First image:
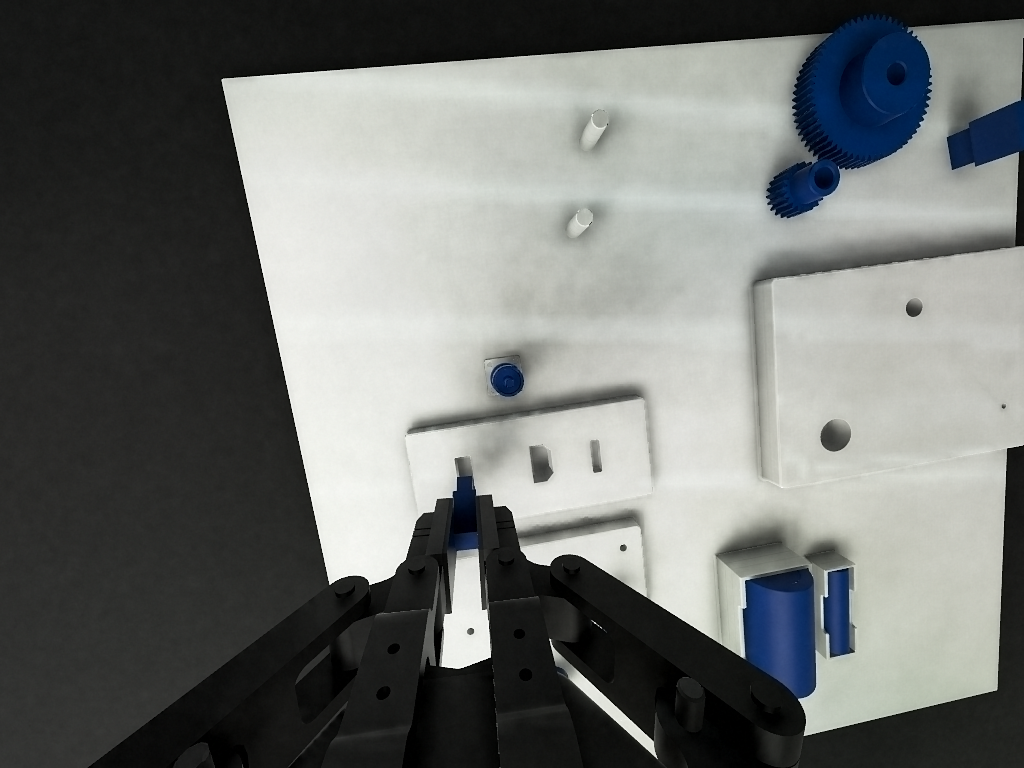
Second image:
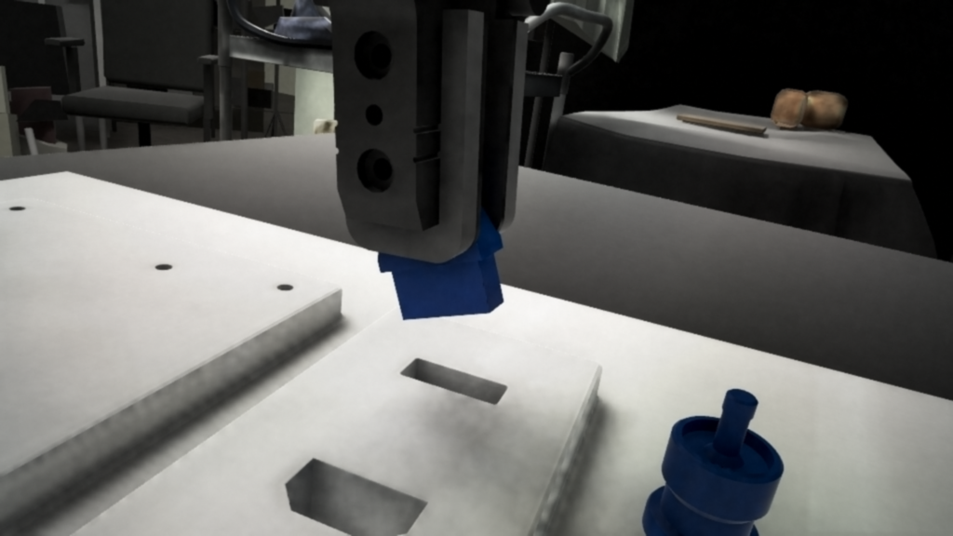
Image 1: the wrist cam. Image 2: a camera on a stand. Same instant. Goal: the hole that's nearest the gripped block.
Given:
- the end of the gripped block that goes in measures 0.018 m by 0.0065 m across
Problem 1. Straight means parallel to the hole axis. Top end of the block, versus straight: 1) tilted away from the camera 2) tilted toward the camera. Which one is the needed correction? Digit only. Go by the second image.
2

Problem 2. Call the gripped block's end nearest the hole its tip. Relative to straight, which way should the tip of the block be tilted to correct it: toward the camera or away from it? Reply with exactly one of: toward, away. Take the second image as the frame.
away

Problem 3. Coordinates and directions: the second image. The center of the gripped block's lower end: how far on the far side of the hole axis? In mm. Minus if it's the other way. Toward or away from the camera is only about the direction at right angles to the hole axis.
0

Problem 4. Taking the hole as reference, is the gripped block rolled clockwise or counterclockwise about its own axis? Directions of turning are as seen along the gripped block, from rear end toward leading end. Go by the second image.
Clockwise

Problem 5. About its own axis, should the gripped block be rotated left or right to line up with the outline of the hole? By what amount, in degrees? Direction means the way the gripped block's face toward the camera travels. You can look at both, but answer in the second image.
5° right
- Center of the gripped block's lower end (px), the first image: (466, 491)
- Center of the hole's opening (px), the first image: (465, 476)
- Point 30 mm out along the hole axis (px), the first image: (463, 503)
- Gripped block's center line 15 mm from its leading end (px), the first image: (466, 518)
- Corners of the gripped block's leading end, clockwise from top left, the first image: (456, 477), (472, 475), (474, 506), (460, 507)
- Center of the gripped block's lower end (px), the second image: (452, 311)
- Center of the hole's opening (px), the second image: (454, 379)
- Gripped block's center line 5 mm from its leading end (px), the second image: (446, 284)
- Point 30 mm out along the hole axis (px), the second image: (475, 228)
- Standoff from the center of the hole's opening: 14 mm
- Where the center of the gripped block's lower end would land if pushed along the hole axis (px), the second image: (444, 377)
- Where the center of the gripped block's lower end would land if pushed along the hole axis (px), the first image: (466, 480)

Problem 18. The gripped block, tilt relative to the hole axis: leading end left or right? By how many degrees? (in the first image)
3° left

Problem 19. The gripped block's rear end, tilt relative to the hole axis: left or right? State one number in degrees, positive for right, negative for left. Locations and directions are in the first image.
3
